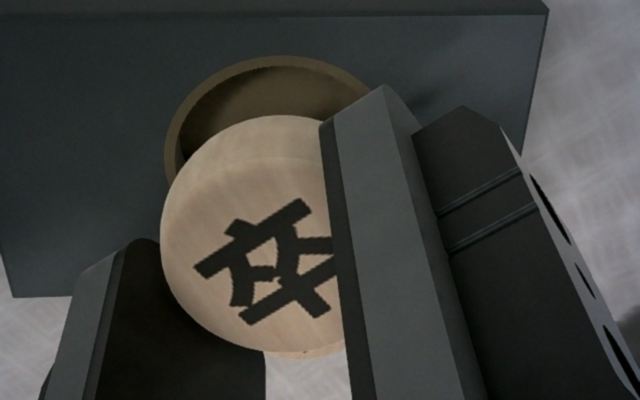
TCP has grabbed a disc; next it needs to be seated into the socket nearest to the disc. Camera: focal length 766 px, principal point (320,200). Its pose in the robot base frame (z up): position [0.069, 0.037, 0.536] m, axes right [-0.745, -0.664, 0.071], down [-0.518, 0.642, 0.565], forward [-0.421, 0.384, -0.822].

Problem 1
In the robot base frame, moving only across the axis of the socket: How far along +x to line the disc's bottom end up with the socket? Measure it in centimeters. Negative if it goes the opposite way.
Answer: -0.05

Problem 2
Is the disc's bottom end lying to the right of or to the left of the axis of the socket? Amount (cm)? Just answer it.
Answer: 0.02 cm right

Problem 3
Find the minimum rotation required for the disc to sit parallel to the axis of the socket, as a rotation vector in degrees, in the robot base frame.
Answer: [2, -5, 0]

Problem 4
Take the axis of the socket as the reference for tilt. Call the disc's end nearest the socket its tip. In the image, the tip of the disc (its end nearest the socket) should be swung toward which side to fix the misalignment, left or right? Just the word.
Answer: left

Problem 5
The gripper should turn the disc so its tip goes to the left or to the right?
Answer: So the tip goes to the left.

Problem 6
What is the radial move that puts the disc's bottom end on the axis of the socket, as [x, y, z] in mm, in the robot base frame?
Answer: [-0.5, 0.8, 0.0]

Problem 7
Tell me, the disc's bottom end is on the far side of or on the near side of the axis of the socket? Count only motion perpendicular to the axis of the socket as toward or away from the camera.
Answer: near side

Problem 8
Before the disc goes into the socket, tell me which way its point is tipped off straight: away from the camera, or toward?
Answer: Away

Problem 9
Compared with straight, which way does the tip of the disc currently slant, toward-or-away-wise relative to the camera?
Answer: Away from the camera

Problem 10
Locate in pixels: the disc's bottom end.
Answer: (286,208)

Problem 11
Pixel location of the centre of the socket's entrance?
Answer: (282,163)

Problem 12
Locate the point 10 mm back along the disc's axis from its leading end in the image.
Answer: (280,264)

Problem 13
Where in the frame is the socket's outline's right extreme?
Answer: (387,157)

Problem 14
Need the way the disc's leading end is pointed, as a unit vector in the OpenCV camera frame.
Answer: [0.02, -0.53, 0.85]

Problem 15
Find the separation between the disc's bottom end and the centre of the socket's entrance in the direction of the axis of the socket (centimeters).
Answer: 1.05

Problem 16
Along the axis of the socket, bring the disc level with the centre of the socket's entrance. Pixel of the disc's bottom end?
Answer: (283,157)

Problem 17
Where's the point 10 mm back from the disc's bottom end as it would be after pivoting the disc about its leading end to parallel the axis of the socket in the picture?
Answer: (290,267)
